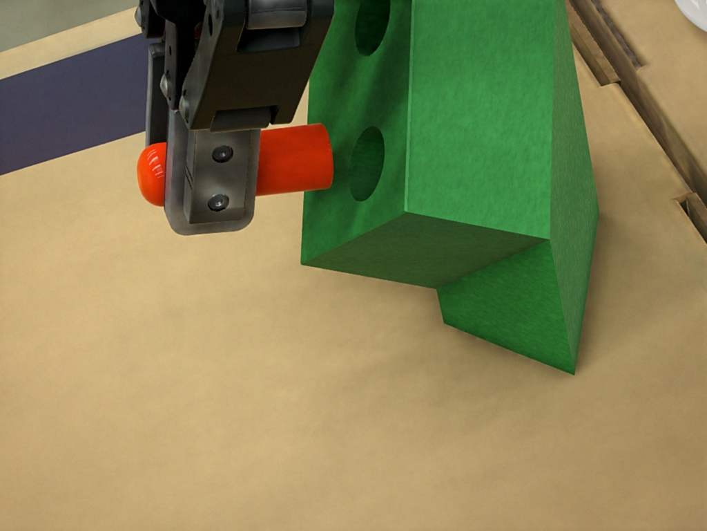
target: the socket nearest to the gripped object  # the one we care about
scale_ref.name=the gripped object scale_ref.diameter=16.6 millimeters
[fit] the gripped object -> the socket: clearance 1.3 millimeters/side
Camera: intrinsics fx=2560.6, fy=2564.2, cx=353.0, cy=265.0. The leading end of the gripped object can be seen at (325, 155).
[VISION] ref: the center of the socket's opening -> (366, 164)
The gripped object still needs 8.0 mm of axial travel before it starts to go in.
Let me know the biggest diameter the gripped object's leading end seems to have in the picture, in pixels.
66
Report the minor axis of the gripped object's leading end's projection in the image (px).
15
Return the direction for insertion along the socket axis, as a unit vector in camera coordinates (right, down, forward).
[0.89, 0.16, 0.43]
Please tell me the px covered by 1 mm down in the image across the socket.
4.0
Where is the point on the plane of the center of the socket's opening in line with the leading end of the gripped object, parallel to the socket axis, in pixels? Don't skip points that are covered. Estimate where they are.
(353, 161)
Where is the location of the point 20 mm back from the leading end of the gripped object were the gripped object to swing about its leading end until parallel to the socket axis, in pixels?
(253, 141)
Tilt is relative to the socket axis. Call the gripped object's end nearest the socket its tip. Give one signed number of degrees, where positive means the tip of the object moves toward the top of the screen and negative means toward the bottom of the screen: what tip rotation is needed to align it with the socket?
-18
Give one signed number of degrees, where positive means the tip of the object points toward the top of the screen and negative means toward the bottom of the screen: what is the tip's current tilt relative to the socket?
18
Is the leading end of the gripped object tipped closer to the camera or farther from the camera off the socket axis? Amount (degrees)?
11° closer
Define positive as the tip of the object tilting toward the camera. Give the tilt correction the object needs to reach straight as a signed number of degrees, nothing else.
-11
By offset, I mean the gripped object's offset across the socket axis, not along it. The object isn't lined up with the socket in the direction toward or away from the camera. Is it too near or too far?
Too far
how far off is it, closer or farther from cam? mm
farther, 7.7 mm
